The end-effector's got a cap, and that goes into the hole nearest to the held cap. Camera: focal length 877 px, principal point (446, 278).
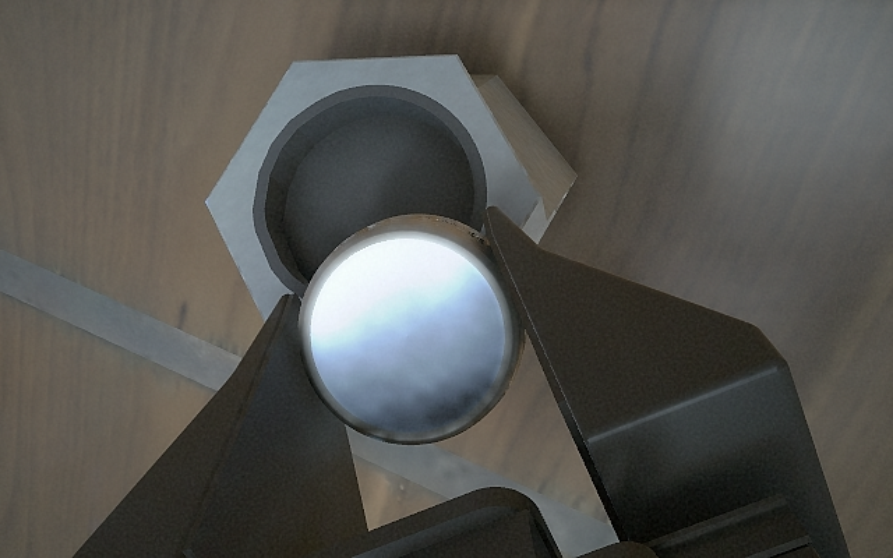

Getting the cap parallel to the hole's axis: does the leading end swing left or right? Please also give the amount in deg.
4° right
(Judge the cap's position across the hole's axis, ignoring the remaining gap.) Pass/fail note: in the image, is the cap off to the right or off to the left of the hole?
Off to the right
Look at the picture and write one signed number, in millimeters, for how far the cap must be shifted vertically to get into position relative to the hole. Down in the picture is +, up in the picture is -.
-27.7 mm
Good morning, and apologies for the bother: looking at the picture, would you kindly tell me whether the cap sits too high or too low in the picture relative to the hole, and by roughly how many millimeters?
Too low, by 27.7 mm
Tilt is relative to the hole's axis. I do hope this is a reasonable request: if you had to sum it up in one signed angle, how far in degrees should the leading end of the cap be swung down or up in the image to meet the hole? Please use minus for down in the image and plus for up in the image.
-14°
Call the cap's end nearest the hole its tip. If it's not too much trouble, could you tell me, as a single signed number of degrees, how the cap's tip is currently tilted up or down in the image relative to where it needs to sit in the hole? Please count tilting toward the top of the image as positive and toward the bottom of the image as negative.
+14°
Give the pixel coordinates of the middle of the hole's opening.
(367, 198)
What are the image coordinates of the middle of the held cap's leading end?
(418, 322)
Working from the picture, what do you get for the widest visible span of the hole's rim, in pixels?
215
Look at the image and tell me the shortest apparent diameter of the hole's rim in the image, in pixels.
200
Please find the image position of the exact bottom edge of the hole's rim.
(365, 305)
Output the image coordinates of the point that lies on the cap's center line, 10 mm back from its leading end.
(412, 329)
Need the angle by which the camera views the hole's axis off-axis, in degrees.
20
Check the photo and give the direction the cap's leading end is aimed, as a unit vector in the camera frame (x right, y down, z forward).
[0.09, -0.09, 0.99]
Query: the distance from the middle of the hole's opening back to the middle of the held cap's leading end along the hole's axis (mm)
13.4
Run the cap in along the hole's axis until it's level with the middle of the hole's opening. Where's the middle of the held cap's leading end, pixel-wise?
(431, 329)
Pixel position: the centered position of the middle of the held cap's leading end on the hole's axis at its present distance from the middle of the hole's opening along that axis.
(350, 181)
